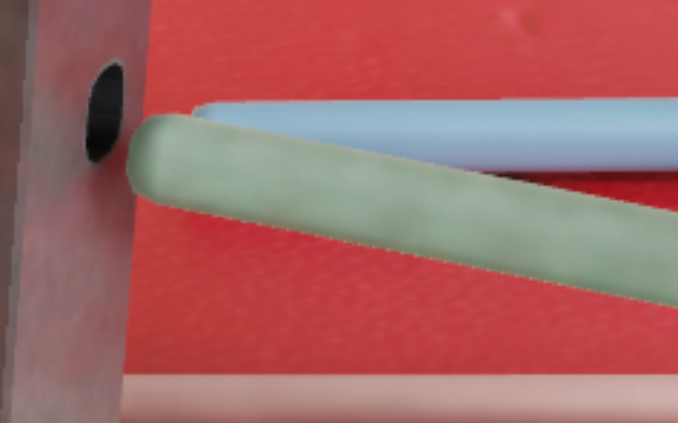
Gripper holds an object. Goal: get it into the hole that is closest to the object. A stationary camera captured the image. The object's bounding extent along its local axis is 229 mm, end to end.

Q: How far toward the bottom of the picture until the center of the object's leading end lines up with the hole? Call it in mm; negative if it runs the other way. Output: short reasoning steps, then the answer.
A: Leading end at [130, 151], hole at [105, 112]
Gap along the axis ≈ 2.6 mm
Pushed straight in, it lands at [94, 145]
Its miss has a component of 33.6 px toward the bottom of the picture
Scale that way ≈ 14.59 px/mm
Offset = 33.6 / 14.59 = 2.3 mm
Answer: -2.3
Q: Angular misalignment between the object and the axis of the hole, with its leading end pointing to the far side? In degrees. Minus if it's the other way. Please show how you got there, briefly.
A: If it were straight, the object would be seen about 70° from end-on
It's seen about 85° from end-on
Its rear end leans 85 - 70 = 15° to the far side, so its leading end points to the near side
Answer: -15
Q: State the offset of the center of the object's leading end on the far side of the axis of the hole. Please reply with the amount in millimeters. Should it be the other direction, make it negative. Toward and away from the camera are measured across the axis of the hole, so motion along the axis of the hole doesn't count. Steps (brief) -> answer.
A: Leading end at [130, 151], hole at [105, 112]
Gap along the axis ≈ 2.6 mm
Pushed straight in, it lands at [94, 145]
Its miss has a component of 4.3 px to the near side
Scale that way ≈ 5.01 px/mm
Offset = 4.3 / 5.01 = 0.9 mm
Answer: -0.9
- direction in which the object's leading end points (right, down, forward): [-0.97, -0.19, 0.12]
